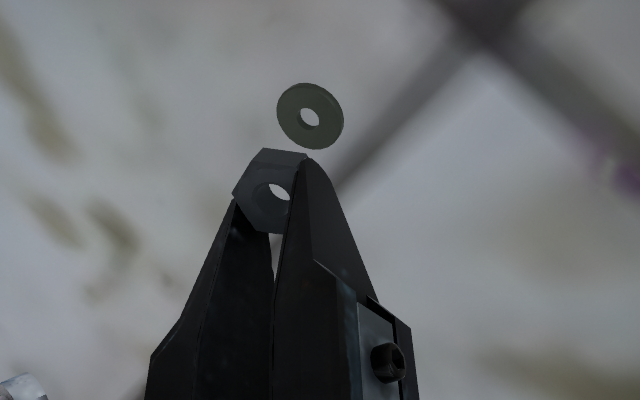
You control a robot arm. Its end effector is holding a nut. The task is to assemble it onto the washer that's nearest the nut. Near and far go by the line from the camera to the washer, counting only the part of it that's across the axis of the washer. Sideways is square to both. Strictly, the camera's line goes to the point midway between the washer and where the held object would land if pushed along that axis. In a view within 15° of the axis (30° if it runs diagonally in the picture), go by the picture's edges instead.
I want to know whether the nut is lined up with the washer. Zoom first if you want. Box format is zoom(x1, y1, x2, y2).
zoom(200, 20, 390, 210)
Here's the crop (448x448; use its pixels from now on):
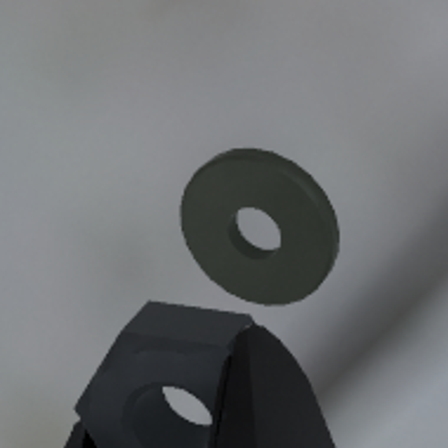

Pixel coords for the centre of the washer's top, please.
(254, 234)

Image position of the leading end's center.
(203, 385)

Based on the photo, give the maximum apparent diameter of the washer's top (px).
169 px

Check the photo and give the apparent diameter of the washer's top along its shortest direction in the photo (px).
134 px

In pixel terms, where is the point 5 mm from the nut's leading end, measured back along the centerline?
(183, 412)

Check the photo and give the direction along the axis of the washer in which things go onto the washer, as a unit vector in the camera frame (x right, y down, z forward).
[0.38, -0.55, 0.75]

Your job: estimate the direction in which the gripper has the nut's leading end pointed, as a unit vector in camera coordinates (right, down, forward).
[0.28, -0.46, 0.85]

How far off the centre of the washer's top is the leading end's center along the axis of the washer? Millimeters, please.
22 mm

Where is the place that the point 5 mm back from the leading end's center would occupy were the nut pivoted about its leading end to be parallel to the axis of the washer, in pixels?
(177, 417)

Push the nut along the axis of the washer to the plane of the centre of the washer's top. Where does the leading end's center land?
(301, 263)

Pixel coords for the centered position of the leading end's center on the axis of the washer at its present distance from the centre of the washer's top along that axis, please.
(150, 352)

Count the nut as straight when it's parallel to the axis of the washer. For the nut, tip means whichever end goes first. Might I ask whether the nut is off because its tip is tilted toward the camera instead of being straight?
No

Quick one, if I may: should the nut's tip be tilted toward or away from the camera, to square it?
Toward

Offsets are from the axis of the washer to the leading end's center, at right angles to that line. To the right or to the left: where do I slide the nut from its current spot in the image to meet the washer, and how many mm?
To the left, 5 mm

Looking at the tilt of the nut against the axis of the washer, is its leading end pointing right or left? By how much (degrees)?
left, 1°

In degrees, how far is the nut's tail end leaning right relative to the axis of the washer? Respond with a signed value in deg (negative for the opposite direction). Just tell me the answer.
1
